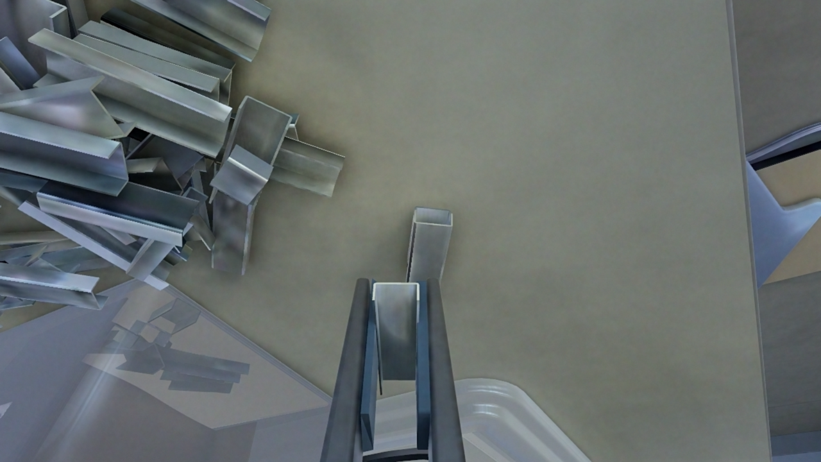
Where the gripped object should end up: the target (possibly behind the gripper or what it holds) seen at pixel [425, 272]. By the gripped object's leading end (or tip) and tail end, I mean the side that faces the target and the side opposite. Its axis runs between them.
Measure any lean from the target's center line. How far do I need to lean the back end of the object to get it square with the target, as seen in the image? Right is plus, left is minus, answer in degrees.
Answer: -3°

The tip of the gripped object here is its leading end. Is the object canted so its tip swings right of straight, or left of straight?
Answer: Left

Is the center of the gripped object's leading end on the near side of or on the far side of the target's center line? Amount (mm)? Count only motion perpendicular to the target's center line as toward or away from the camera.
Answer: 1.6 mm to the near side

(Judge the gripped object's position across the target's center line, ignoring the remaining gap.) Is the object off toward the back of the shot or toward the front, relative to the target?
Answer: Toward the front

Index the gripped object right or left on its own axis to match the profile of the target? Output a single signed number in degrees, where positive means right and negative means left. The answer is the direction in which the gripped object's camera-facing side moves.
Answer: 5

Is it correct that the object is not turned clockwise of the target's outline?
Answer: Yes

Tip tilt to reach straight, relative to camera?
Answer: 4° toward the camera.
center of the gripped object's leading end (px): (397, 336)
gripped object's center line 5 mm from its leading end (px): (397, 349)
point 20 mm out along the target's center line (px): (423, 320)
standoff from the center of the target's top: 27.7 mm
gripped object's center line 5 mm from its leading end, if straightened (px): (396, 350)
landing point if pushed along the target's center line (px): (403, 268)
